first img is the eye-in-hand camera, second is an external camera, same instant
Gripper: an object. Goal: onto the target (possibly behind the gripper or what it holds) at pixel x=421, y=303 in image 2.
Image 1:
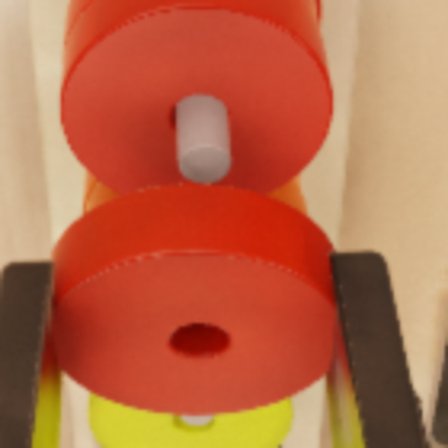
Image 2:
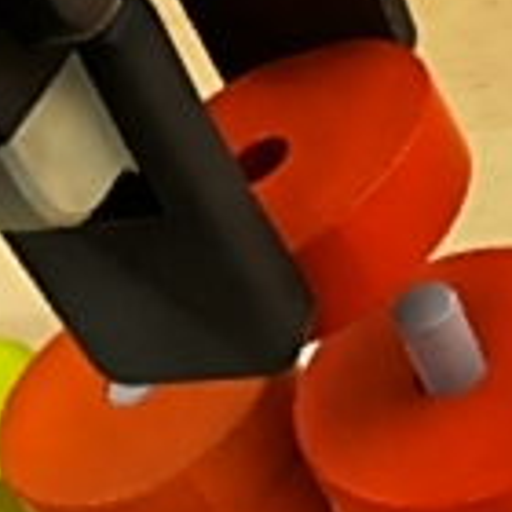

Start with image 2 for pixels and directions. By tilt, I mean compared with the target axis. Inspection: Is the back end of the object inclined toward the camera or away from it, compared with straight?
The back end is inclined 5° away from the camera.
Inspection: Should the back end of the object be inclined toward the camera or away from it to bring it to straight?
The back end should be inclined 5° toward the camera.
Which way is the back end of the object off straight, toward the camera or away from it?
Away from the camera, by 5°.
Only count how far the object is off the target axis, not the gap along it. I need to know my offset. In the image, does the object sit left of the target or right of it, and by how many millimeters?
Left of it, 7 mm
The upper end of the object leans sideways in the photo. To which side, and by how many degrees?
Left, 6°
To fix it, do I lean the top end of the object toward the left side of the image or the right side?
Right side
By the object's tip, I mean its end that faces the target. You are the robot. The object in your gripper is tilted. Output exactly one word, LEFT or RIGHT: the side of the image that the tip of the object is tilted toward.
RIGHT
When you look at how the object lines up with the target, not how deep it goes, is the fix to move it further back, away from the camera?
No
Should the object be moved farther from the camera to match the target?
No
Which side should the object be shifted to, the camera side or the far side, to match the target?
The camera side, 7 mm.
